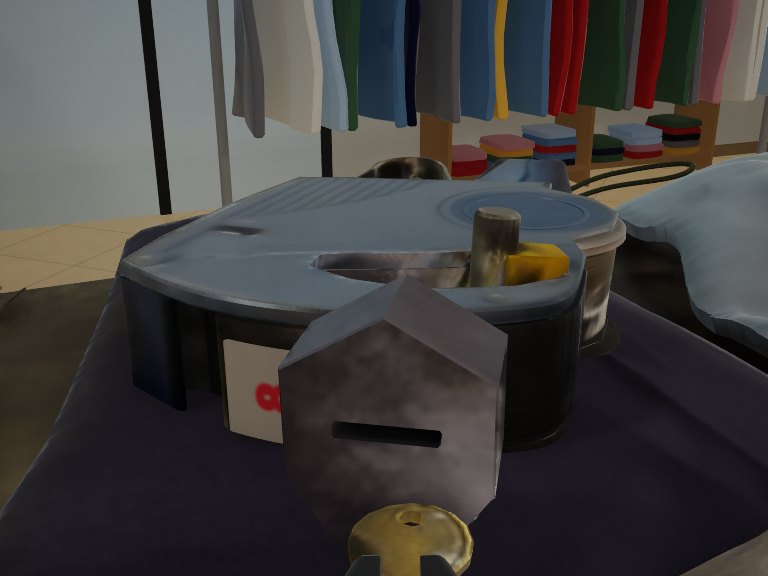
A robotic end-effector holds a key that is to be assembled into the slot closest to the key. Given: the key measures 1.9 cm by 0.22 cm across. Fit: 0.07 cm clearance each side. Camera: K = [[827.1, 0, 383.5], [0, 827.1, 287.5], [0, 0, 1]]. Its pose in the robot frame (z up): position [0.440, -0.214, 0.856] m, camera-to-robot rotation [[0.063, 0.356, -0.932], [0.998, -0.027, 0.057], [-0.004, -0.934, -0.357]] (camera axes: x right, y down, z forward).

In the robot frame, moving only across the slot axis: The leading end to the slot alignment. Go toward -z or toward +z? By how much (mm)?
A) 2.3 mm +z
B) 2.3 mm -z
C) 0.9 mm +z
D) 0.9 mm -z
A
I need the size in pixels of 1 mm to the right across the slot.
5.5
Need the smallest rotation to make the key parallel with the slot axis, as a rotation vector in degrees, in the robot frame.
[0, 0, -9]
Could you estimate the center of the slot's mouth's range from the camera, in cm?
15.2 cm
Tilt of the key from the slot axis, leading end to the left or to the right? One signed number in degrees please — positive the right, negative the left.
-9.0
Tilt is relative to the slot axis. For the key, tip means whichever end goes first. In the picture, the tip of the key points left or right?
left
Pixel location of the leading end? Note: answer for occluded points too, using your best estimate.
(409, 507)
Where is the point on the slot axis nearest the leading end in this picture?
(363, 489)
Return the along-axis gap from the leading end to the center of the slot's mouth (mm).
17.4 mm
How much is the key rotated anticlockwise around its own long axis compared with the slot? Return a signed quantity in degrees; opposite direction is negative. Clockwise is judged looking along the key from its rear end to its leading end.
1.5
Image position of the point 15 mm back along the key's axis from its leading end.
(408, 570)
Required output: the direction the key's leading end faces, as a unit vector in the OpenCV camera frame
[0.05, -0.36, 0.93]
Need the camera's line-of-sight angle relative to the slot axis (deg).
32.9°
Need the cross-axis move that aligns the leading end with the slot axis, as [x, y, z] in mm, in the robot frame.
[-2.0, -7.3, 2.3]
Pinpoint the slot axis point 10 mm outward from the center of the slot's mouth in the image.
(373, 464)
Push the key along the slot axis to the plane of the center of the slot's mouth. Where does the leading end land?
(426, 450)
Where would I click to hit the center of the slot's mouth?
(385, 434)
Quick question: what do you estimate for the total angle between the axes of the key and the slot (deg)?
9.3°
